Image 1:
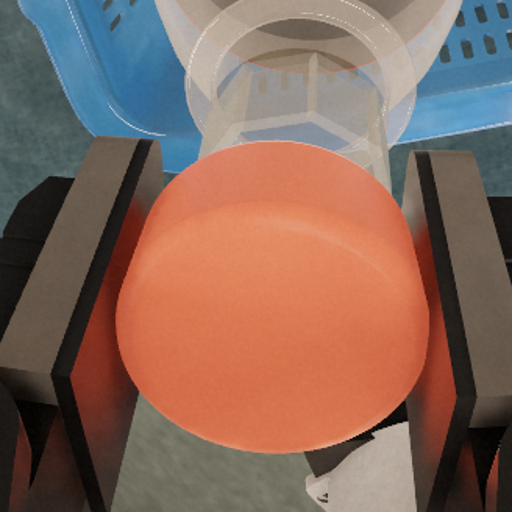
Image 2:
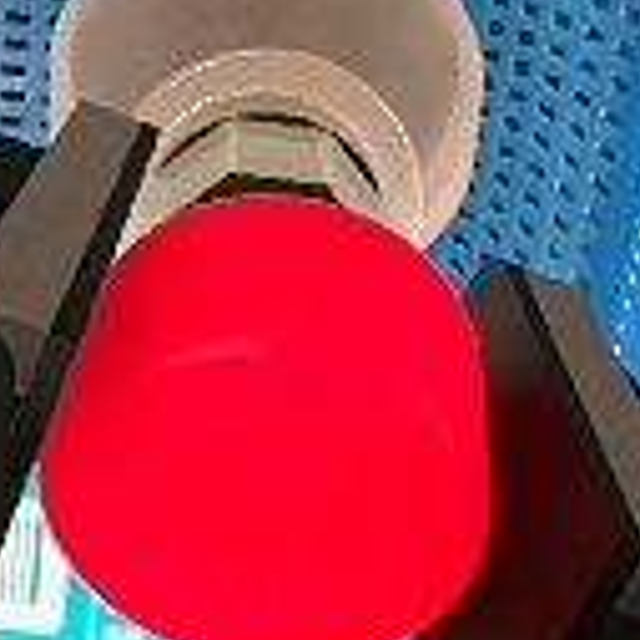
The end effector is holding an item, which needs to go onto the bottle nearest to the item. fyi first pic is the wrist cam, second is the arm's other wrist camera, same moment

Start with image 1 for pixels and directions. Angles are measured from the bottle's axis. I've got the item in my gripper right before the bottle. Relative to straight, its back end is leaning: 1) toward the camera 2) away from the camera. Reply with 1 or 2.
1
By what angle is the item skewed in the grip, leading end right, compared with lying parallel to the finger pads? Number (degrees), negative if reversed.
-1.3
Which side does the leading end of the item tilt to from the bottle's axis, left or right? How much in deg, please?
0.7 degrees left
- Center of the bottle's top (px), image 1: x=294, y=191
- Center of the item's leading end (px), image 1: x=276, y=258
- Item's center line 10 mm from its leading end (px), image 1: x=273, y=310
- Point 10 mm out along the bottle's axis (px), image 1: x=291, y=250
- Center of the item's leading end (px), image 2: x=281, y=354
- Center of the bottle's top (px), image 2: x=262, y=289
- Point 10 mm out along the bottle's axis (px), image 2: x=262, y=339
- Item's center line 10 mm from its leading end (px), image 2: x=267, y=447
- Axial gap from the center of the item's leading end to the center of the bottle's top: 11.3 mm
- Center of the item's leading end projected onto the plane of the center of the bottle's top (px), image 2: x=279, y=295
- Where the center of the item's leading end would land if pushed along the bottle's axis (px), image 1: x=282, y=191
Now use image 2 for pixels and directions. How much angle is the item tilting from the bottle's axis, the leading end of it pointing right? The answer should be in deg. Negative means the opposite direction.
+6.5
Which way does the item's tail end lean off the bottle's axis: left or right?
Left
